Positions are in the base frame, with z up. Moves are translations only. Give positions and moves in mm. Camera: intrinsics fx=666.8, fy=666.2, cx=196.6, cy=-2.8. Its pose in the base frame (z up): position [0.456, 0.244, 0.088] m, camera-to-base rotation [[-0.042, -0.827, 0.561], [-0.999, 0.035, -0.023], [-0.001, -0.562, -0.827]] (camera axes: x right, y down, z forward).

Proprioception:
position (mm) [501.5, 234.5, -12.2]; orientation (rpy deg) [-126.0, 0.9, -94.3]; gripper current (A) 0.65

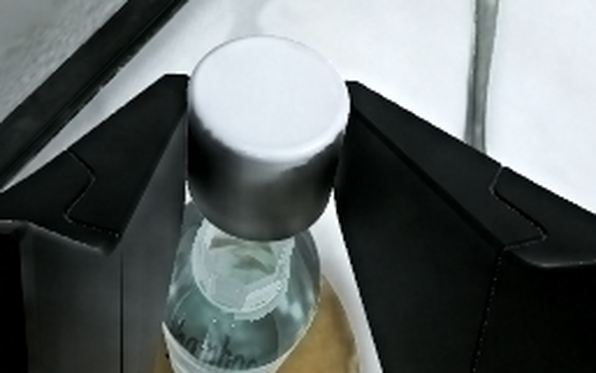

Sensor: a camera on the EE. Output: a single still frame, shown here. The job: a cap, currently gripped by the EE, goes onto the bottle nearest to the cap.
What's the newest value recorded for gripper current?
0.65 A
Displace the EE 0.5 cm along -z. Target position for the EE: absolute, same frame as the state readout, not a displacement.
[501.5, 234.5, -17.2]
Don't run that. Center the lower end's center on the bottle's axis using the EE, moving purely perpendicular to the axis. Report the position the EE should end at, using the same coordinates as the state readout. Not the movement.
[496.8, 235.7, -12.2]
